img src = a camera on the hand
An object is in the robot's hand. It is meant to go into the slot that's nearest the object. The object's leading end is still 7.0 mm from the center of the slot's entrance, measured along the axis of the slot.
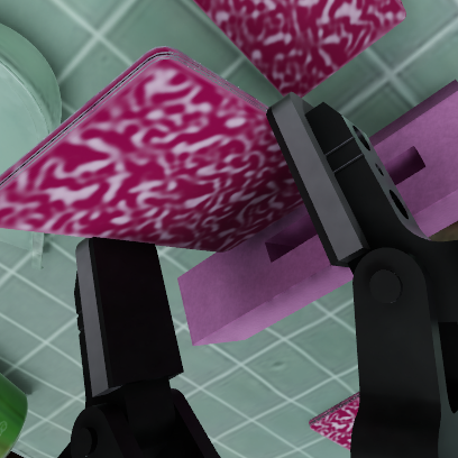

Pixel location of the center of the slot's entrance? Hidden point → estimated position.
x=338, y=207

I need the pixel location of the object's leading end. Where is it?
x=289, y=210

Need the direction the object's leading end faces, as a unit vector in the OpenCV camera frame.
[0.52, 0.31, 0.80]

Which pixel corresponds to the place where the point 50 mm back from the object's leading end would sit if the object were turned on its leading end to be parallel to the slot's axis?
x=180, y=181

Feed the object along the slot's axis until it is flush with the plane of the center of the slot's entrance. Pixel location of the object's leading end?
x=300, y=213

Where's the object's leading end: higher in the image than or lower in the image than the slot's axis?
lower

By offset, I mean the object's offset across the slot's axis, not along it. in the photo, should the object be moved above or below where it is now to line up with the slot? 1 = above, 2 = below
1

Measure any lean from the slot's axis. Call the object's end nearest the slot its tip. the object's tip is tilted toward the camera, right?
no

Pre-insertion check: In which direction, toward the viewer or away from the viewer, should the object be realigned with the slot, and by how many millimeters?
Toward the viewer, 13.8 mm

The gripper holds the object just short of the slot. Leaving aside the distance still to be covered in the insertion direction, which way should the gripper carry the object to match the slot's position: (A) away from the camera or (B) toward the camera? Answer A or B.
B

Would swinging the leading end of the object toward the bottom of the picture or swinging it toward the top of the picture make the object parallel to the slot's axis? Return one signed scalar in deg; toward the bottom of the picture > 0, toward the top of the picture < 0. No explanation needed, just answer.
-1

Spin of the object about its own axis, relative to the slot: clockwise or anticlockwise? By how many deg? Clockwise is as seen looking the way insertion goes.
0 degrees
